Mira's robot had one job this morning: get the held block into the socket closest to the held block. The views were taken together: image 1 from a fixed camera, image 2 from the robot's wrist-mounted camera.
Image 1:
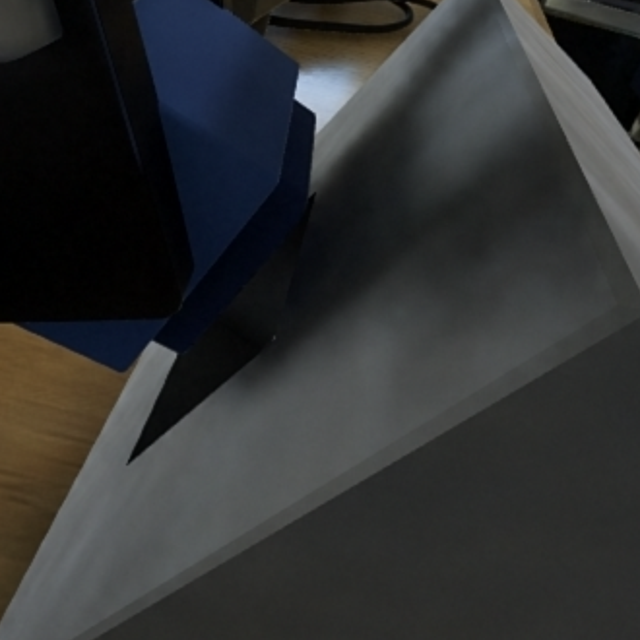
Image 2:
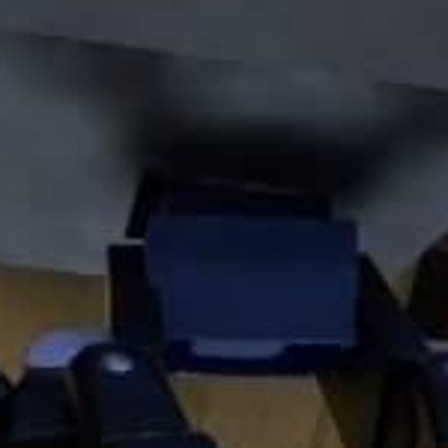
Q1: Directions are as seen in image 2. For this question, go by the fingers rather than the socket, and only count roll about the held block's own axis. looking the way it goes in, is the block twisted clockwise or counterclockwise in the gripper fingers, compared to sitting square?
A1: counterclockwise
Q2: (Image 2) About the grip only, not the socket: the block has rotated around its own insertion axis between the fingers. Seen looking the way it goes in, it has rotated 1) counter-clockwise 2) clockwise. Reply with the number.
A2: 1
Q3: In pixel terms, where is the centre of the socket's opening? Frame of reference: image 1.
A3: (227, 319)
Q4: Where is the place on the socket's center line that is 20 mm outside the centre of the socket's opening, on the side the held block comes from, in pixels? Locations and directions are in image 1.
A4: (102, 235)
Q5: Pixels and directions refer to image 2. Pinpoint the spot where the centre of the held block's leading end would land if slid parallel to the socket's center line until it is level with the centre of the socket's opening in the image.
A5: (240, 183)
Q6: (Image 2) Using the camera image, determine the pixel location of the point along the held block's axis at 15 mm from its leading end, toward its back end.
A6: (238, 306)
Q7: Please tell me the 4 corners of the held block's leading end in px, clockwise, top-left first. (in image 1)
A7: (319, 107), (309, 214), (176, 366), (216, 237)
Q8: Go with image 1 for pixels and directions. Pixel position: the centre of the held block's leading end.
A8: (252, 228)
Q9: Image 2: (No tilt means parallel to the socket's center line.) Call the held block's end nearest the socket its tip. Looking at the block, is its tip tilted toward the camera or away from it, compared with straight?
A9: toward
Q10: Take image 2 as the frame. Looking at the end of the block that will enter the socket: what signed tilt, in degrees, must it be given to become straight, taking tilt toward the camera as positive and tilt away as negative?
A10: -4°
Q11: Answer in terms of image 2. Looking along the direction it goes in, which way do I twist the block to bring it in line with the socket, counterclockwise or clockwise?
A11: Twist it 3° clockwise.
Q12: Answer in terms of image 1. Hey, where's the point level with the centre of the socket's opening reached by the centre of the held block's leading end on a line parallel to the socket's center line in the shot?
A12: (293, 259)
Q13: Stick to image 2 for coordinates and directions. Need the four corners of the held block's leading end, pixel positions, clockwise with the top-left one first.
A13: (164, 189), (336, 194), (300, 245), (153, 240)
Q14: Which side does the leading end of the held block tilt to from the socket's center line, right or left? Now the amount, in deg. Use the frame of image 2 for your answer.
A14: Left, 4°
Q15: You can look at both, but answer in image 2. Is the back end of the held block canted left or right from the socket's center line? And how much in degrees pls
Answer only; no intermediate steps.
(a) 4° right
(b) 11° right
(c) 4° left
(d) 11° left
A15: a
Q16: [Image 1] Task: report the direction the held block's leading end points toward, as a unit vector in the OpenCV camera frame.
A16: [0.79, 0.50, 0.36]
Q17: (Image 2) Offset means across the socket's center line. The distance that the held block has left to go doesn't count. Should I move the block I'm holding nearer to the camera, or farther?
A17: I should move it farther.
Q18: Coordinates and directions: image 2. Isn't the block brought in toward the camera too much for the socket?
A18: Yes
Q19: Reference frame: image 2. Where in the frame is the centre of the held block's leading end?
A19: (237, 219)
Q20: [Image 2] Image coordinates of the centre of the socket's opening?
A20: (221, 217)
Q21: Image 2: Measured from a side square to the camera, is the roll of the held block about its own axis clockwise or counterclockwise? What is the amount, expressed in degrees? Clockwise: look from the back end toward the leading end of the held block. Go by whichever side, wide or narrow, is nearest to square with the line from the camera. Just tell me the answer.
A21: Clockwise, 9°
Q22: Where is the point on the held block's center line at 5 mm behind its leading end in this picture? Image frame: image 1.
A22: (217, 207)
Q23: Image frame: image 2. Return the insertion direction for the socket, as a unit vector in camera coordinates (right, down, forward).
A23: [0.11, -0.95, 0.31]
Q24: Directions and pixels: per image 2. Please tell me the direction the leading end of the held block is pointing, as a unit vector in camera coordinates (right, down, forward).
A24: [0.03, -0.97, 0.25]
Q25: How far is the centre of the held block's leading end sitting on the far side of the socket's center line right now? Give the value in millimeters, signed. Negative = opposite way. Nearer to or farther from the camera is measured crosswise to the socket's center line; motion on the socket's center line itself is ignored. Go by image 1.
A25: -9.9
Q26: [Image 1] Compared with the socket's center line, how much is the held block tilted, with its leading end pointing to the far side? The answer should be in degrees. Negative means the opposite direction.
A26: 2
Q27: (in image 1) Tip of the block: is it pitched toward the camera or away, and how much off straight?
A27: Away, 2°
